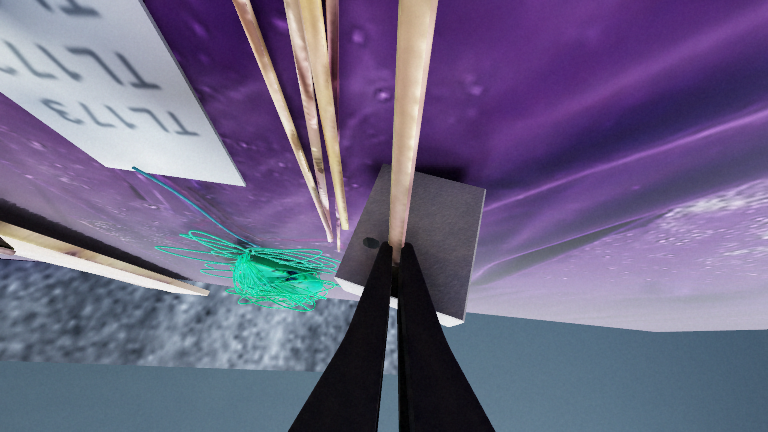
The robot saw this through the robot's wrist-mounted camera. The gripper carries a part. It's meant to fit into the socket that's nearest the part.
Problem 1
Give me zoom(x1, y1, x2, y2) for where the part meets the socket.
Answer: zoom(340, 200, 450, 310)
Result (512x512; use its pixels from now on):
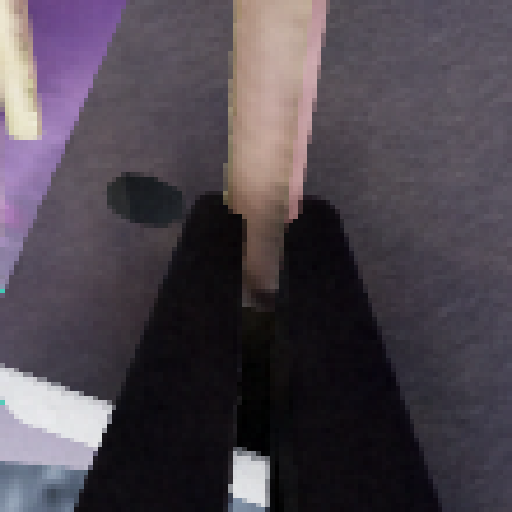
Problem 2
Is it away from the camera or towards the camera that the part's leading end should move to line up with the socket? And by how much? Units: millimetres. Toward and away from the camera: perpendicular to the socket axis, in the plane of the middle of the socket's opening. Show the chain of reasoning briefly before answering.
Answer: Leading end at (254, 292), socket at (145, 200)
Gap along the axis ≈ 1.0 mm
Pushed straight in, it lands at (253, 295)
Its miss has a component of 102.4 px towards the camera
Scale that way ≈ 12.02 px/mm
Offset = 102.4 / 12.02 = 8.5 mm
Answer: 8.5 mm away
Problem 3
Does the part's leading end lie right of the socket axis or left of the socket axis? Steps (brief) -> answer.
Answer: Leading end at (254, 292), socket at (145, 200)
Gap along the axis ≈ 1.0 mm
Pushed straight in, it lands at (253, 295)
Its miss has a component of 102.8 px right
Scale that way ≈ 12.6 px/mm
Offset = 102.8 / 12.6 = 8.2 mm
Answer: right
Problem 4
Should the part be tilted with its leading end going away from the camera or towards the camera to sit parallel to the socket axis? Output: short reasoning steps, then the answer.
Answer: If it were straight, the part would be seen about 17° from end-on
It's seen about 21° from end-on
Its rear end leans 21 - 17 = 4° away from the camera, so its leading end points towards the camera
Answer: away
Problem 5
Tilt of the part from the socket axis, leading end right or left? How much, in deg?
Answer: 1° left
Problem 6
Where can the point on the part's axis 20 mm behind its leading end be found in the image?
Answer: (264, 175)
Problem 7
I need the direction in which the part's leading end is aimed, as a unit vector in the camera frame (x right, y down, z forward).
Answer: [0.01, 0.52, 0.85]
